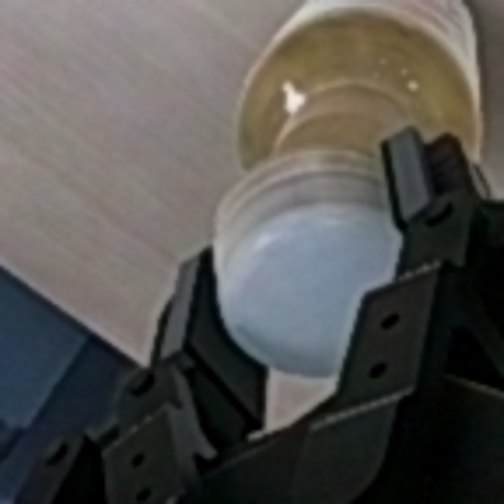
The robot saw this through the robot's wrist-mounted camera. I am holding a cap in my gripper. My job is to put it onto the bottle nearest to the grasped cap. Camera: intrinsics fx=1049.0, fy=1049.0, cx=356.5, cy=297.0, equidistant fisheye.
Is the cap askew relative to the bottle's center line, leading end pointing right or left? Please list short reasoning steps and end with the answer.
Leading end at (319, 234)
20 mm back along its center line: (330, 300)
If it were straight, that would be at (307, 276)
The difference has a component of 28.2 px right
At about 5.67 px/mm, that's 28.2 / 5.67 = 5.0 mm
Its rear end leans asin(5.0 / 20) = 14° that way, so its leading end points left
Answer: Left

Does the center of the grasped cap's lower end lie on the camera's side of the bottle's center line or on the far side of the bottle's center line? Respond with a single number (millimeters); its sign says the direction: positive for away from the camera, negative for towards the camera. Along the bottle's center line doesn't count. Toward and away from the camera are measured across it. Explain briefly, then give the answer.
Leading end at (319, 234), bottle at (343, 190)
Gap along the axis ≈ 27.8 mm
Pushed straight on, it lands at (332, 187)
Its miss has a component of 0.1 px towards the camera
Scale that way ≈ 4.33 px/mm
Offset = 0.1 / 4.33 = 0.0 mm
Answer: 0.0

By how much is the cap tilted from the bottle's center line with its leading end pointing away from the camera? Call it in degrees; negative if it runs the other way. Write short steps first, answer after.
Leading end at (319, 234)
20 mm back along its center line: (330, 300)
If it were straight, that would be at (307, 276)
The difference has a component of 20.5 px away from the camera
At about 5.13 px/mm, that's 20.5 / 5.13 = 4.0 mm
Its rear end leans asin(4.0 / 20) = 12° that way, so its leading end points towards the camera
Answer: -12
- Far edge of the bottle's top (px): (324, 262)
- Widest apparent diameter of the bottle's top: 162 px
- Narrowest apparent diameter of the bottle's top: 151 px
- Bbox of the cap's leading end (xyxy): [212, 143, 424, 315]
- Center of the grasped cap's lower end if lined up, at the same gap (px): (332, 238)
